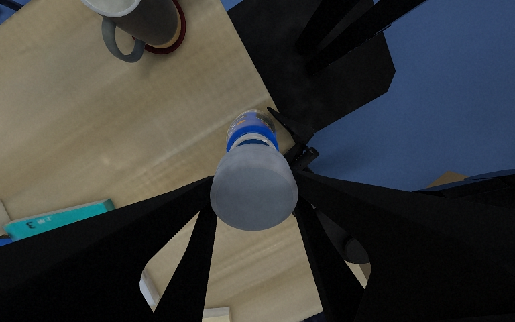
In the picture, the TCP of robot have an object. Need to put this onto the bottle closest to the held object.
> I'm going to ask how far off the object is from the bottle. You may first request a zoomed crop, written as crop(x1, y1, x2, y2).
crop(190, 100, 310, 220)
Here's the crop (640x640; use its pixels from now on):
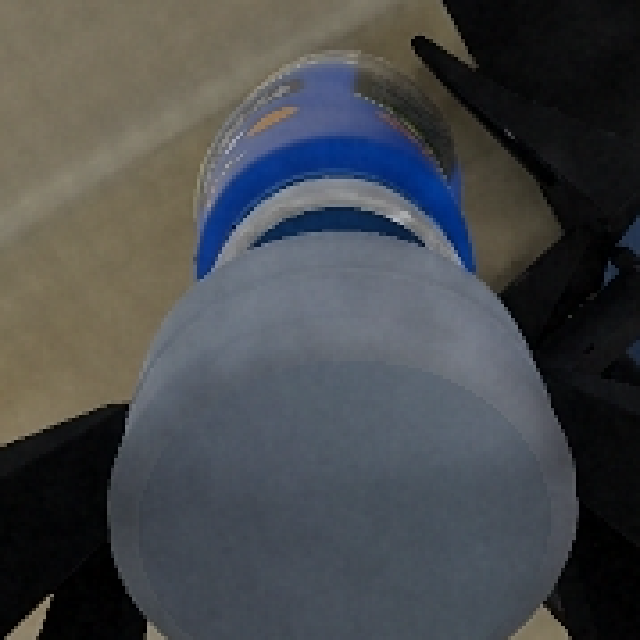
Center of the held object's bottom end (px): (338, 413)
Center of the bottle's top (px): (339, 324)
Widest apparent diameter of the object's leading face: 395 px
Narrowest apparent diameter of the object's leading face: 335 px
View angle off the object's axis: 32°
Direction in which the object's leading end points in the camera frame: [-0.05, -0.45, 0.89]
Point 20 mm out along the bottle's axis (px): (342, 371)

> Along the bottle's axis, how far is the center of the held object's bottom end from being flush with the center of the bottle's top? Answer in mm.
Can't tell exactly when looking along the axis: roughly 16 to 29 mm. A side view would help.
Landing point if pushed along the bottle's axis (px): (335, 348)
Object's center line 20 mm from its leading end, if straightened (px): (343, 496)

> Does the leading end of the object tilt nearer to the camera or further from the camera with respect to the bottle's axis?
Nearer

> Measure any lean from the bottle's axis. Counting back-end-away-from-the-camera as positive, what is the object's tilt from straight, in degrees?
12 degrees

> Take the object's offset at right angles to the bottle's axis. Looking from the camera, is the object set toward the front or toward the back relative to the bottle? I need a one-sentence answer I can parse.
It is set toward the back.

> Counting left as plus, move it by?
-0.7 mm

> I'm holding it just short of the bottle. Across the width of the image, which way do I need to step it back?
To the right.
